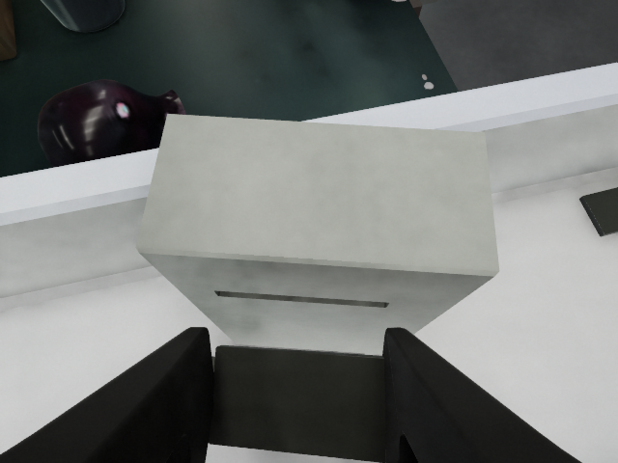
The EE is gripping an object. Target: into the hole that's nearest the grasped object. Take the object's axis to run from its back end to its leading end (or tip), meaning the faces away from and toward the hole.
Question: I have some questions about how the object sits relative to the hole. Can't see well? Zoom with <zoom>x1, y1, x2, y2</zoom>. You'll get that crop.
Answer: <zoom>190, 123, 530, 463</zoom>
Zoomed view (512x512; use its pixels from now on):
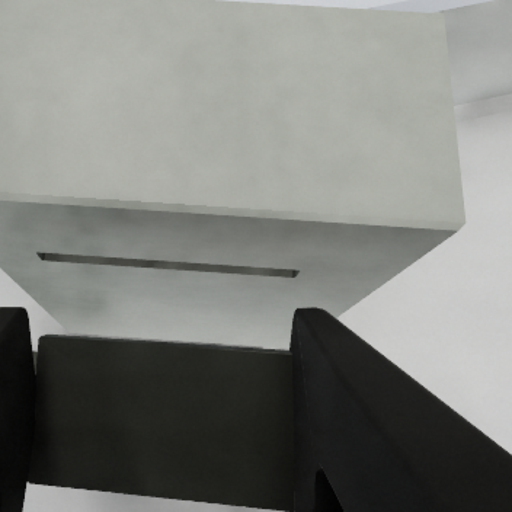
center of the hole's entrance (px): (167, 265)
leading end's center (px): (166, 343)
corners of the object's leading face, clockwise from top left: (37, 335), (46, 333), (298, 350), (298, 353)
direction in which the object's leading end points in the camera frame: [0.05, -0.99, 0.16]
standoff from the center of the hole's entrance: 8 mm
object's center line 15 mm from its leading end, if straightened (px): (154, 499)
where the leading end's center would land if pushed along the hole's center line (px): (171, 265)

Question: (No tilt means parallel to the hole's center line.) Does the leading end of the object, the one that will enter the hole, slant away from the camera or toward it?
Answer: toward

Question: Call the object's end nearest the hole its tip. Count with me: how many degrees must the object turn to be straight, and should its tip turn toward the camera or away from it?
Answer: 13.4 degrees, away from the camera.

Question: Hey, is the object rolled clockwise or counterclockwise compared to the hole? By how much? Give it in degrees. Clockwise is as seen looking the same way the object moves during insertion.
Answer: counterclockwise, 8.8 degrees

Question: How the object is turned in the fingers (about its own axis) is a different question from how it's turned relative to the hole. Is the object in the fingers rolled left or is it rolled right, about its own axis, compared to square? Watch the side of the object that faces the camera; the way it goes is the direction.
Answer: left

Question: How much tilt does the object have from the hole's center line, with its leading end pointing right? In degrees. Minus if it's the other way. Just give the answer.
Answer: -1.5
